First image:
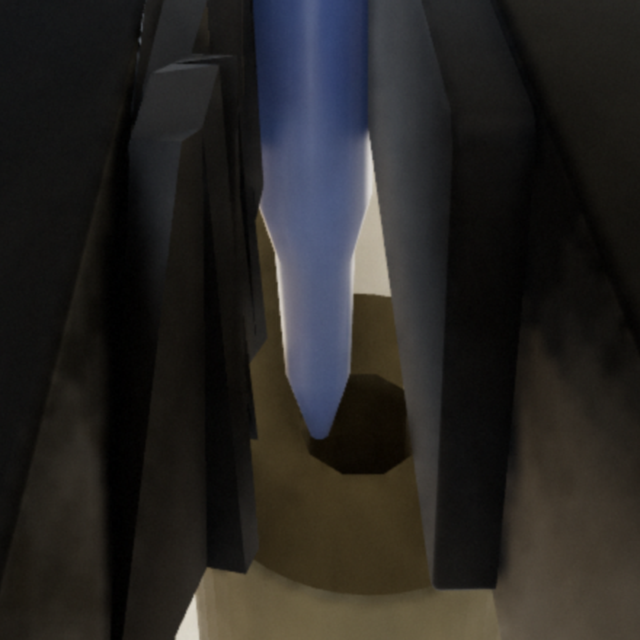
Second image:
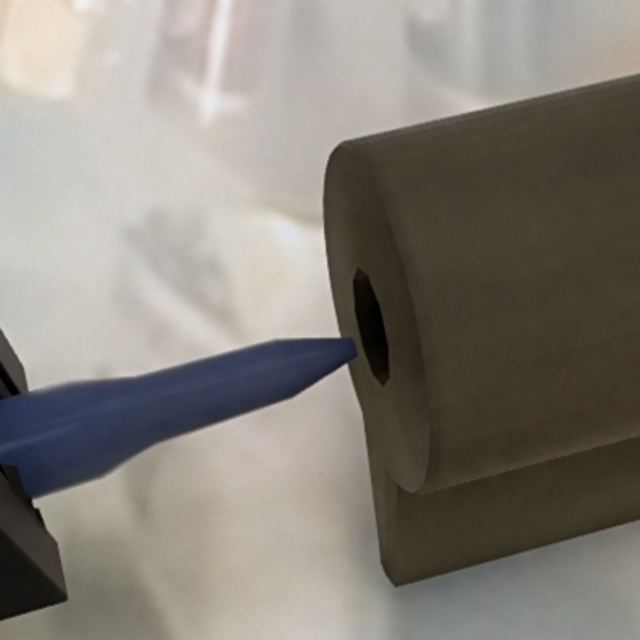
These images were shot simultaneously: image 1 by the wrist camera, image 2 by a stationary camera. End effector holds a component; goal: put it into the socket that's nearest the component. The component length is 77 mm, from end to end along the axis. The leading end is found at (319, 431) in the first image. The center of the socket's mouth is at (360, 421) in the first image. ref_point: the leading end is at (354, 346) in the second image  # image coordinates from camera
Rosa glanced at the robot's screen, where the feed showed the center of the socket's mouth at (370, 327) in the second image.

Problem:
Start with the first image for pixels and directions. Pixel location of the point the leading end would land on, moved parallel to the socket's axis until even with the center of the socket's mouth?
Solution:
(319, 453)

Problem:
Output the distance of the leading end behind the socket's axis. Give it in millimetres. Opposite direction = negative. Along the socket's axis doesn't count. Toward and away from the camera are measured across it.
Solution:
-3.8

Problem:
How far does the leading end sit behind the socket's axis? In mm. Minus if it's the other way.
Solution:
-3.8

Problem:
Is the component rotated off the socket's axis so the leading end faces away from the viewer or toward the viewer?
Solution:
toward

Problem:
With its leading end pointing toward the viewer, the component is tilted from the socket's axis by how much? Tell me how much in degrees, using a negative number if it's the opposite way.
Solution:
4

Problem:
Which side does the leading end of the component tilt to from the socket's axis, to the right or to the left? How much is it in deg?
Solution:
right, 1 degree

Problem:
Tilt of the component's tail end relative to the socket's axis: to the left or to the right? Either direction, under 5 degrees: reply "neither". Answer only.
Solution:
neither

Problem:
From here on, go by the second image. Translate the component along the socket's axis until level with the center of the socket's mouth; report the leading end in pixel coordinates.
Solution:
(385, 339)

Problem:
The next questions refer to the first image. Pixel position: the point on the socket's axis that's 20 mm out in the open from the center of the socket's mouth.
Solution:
(363, 271)

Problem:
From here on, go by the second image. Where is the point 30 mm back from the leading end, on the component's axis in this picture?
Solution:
(59, 437)

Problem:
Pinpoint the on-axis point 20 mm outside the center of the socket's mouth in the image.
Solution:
(182, 374)

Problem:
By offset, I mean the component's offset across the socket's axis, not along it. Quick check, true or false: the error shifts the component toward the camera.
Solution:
True

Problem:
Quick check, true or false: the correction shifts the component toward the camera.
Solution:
False
